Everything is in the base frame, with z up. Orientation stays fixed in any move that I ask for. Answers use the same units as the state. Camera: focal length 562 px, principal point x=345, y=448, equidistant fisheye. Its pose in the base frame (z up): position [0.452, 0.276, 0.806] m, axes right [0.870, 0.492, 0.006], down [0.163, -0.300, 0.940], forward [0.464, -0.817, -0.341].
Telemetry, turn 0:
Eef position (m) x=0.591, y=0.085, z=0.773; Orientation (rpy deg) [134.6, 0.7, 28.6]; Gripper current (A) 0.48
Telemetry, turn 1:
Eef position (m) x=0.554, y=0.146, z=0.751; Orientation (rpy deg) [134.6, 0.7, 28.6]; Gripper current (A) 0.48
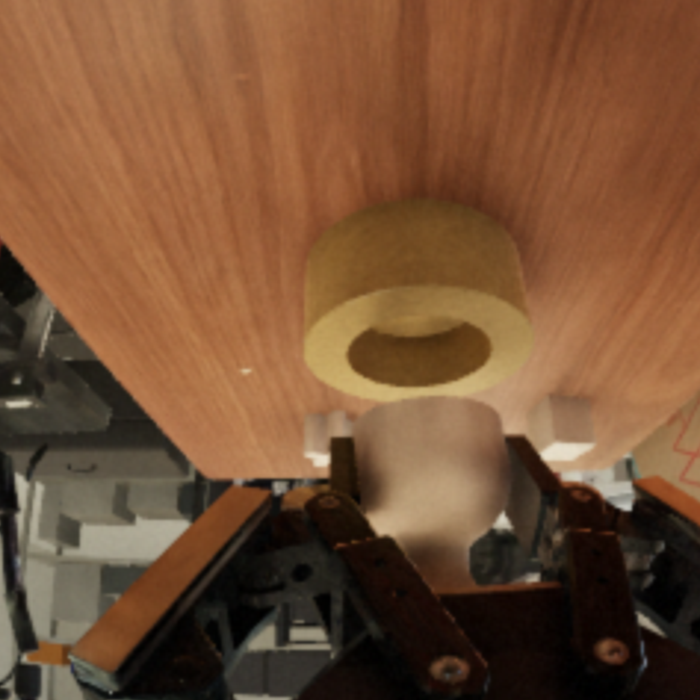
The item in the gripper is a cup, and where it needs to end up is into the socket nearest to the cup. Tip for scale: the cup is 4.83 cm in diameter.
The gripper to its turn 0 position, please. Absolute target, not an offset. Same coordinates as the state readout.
x=0.591, y=0.085, z=0.773
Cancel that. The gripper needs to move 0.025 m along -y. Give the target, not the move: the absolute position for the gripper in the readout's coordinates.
x=0.554, y=0.121, z=0.751
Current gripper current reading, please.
0.48 A
